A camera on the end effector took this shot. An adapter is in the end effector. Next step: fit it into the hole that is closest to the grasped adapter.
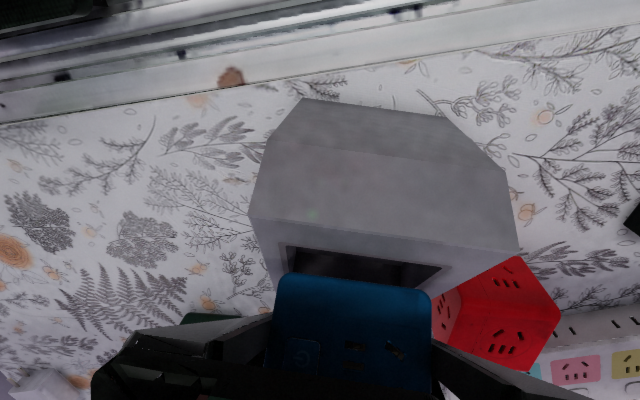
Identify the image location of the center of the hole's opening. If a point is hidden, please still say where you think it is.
(352, 276)
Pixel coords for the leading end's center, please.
(350, 287)
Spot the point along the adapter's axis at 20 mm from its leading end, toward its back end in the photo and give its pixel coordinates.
(345, 332)
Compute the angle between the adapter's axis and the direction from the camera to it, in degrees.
84
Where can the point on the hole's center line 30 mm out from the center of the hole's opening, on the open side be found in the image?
(347, 342)
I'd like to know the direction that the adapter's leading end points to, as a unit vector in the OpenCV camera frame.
[0.14, -0.93, 0.35]
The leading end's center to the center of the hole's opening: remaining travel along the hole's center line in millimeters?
6.0 mm
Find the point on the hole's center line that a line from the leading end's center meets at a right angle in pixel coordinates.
(351, 288)
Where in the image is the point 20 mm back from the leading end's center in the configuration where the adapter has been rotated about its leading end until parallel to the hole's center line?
(346, 332)
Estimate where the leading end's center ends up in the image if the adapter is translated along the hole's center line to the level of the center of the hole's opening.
(351, 274)
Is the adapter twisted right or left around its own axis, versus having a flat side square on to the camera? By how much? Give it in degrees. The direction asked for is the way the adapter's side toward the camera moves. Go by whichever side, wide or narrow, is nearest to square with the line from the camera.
3° right
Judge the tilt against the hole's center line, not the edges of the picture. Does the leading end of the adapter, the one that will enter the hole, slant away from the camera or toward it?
toward
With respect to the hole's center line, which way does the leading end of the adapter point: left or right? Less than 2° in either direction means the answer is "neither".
neither
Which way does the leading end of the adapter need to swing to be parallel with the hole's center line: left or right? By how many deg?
1° left
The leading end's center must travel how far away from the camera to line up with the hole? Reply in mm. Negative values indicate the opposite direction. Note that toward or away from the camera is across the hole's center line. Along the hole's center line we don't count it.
+2.7
